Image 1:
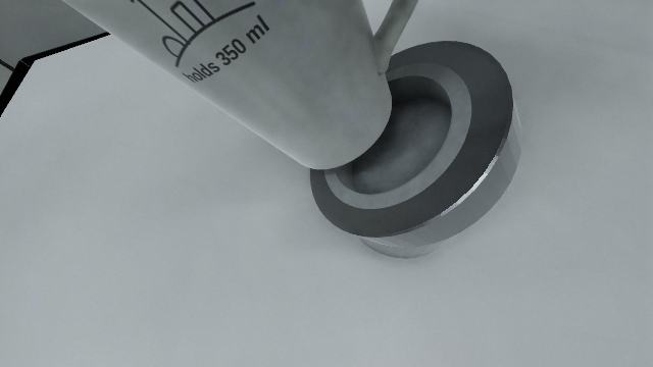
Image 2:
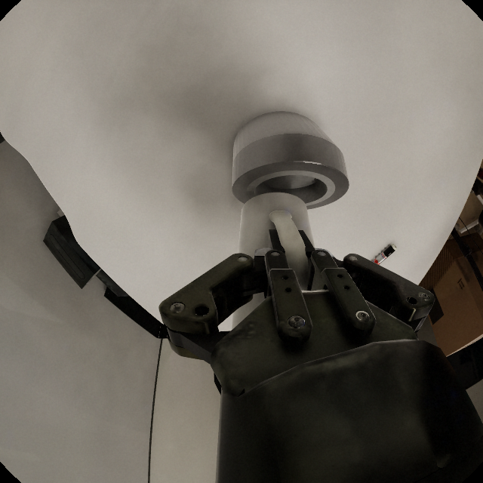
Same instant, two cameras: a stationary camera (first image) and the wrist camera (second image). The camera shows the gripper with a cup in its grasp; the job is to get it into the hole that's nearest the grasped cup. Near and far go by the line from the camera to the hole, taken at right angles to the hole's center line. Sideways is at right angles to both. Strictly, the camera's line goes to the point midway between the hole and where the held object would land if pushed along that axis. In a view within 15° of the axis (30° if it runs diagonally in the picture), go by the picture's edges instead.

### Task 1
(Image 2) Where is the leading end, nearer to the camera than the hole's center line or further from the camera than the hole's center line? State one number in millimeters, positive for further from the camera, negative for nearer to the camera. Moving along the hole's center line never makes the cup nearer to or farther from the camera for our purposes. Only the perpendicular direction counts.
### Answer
20.7

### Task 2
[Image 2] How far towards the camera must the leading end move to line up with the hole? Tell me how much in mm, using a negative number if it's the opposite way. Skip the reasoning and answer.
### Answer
20.7

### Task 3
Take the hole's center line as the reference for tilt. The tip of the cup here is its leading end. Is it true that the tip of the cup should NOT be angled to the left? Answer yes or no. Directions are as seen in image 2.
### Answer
yes

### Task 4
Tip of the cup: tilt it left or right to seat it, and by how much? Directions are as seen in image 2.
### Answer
Right by 2.2°

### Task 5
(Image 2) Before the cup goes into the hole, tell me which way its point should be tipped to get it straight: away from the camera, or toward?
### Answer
Toward

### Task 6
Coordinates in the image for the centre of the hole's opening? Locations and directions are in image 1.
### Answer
(381, 133)

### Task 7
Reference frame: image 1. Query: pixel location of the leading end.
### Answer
(336, 120)

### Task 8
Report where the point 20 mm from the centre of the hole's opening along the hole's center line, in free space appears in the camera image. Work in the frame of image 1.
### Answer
(360, 113)

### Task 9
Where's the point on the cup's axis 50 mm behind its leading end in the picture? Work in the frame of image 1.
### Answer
(285, 53)

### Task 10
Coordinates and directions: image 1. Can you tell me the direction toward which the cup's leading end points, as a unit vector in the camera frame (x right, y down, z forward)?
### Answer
[0.50, 0.40, 0.77]

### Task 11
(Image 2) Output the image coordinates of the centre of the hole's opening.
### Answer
(291, 192)

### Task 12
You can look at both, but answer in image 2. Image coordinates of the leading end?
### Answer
(274, 211)

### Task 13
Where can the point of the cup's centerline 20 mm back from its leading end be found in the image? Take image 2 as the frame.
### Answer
(275, 227)

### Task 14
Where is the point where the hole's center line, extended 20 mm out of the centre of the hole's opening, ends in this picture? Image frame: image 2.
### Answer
(292, 211)

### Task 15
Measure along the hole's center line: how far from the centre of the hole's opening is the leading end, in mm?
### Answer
12.1 mm

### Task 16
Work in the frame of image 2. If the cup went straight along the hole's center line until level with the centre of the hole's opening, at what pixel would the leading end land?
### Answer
(273, 200)

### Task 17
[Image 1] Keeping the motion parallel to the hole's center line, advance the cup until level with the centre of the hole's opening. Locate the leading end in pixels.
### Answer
(348, 130)

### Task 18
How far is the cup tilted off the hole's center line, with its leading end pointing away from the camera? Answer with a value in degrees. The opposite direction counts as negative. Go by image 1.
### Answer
7.2

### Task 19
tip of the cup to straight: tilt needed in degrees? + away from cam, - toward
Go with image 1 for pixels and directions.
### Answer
-7.2°
